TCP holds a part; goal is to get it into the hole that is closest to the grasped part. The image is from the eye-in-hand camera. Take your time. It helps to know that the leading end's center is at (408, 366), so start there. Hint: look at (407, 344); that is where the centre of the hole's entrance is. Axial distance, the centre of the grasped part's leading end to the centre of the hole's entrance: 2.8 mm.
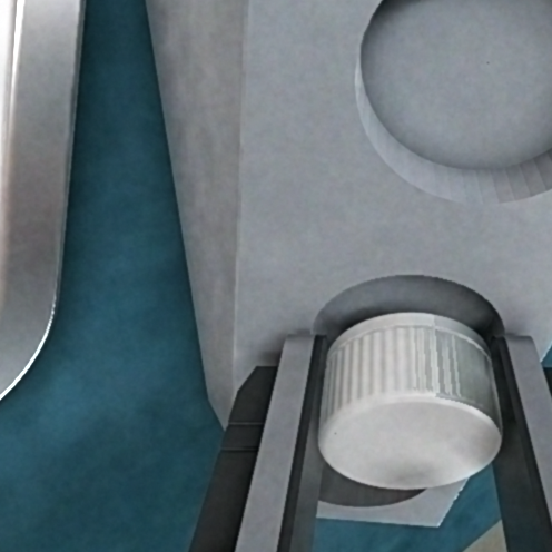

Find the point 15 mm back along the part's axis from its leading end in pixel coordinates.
(410, 441)

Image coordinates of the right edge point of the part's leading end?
(490, 364)

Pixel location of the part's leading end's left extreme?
(326, 368)

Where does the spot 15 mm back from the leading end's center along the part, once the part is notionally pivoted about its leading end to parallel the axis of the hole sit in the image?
(409, 441)

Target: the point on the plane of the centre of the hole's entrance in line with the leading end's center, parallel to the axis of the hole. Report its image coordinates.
(408, 354)

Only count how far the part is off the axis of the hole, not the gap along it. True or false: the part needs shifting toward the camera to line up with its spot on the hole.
True

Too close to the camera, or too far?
Too far.
